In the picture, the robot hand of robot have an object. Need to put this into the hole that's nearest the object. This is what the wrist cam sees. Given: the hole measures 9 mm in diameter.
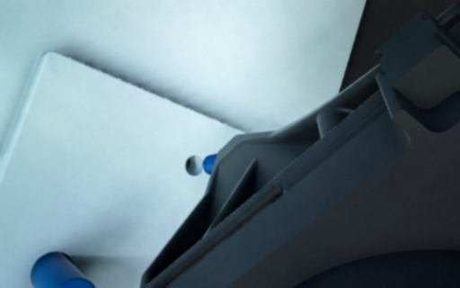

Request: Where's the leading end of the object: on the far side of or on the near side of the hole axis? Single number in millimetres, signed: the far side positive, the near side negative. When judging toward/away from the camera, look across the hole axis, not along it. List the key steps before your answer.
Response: Leading end at (210, 165), hole at (194, 165)
Gap along the axis ≈ 20.3 mm
Pushed straight in, it lands at (188, 161)
Its miss has a component of 6.8 px to the near side
Scale that way ≈ 2.02 px/mm
Offset = 6.8 / 2.02 = 3.4 mm
So: -3.4
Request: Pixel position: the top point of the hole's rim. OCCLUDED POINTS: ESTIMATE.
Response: (196, 155)
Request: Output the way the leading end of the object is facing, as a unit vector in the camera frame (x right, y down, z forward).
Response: [-0.58, 0.14, 0.80]
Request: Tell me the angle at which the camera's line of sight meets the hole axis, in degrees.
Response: 27
